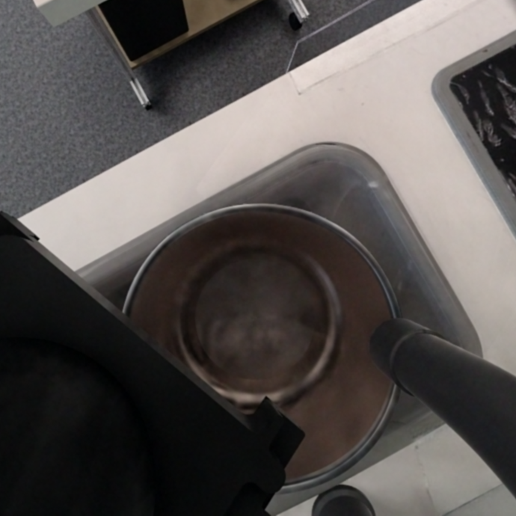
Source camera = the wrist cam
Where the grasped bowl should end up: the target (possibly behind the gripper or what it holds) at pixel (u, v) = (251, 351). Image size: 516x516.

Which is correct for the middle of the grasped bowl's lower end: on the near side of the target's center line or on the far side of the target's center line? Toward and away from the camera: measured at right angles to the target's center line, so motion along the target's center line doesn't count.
near side

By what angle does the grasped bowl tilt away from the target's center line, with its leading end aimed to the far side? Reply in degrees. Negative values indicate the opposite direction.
1

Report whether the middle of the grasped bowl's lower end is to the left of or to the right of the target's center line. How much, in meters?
right, 0.0054 m

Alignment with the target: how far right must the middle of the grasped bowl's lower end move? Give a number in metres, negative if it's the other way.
-0.0054

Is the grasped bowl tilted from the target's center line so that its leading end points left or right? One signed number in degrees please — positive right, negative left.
1

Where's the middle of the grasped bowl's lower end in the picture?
[254, 318]

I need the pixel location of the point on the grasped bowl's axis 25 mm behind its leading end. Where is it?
[255, 330]

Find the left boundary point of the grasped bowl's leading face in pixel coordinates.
[179, 333]

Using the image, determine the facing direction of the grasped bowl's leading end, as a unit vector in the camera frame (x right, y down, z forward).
[0.05, 0.05, 1.00]

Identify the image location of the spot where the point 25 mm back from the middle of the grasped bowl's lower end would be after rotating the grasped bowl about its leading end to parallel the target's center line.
[257, 331]

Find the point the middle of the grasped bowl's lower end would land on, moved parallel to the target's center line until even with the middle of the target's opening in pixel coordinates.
[253, 315]
